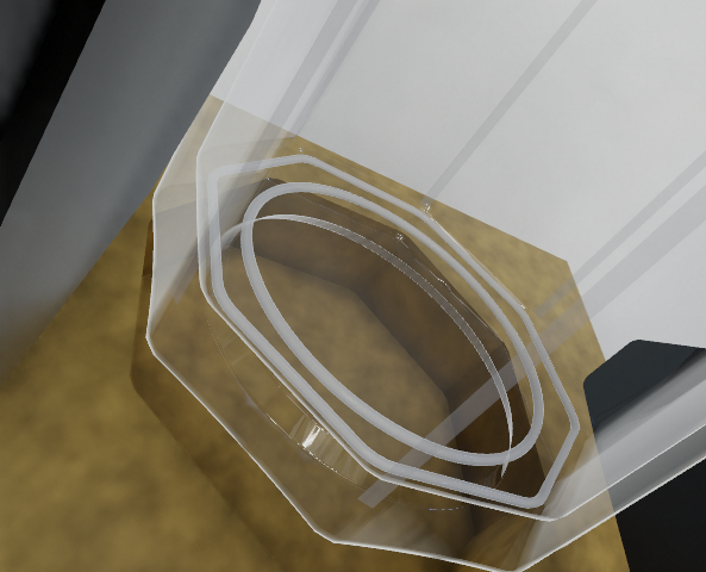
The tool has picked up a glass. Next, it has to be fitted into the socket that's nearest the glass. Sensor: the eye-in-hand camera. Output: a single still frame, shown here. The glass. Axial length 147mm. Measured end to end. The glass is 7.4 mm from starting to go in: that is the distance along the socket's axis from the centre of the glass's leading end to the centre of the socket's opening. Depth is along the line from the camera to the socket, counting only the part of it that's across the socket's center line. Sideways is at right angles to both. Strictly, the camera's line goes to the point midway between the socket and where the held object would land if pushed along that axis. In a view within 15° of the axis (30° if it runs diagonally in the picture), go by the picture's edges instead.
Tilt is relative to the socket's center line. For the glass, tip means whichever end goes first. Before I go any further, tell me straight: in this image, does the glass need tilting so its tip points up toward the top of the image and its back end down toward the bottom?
Yes
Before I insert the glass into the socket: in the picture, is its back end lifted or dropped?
Lifted
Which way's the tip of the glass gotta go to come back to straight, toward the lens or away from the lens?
Away
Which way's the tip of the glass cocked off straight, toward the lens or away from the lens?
Toward
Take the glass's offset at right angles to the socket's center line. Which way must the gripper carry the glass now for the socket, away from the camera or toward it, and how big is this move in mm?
Away from the camera, 5.6 mm.
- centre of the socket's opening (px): [361, 360]
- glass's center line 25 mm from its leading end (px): [483, 219]
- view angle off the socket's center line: 50.3 degrees
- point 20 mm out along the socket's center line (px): [442, 281]
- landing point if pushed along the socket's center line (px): [341, 374]
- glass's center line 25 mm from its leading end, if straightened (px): [484, 233]
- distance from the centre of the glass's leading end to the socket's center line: 5.7 mm
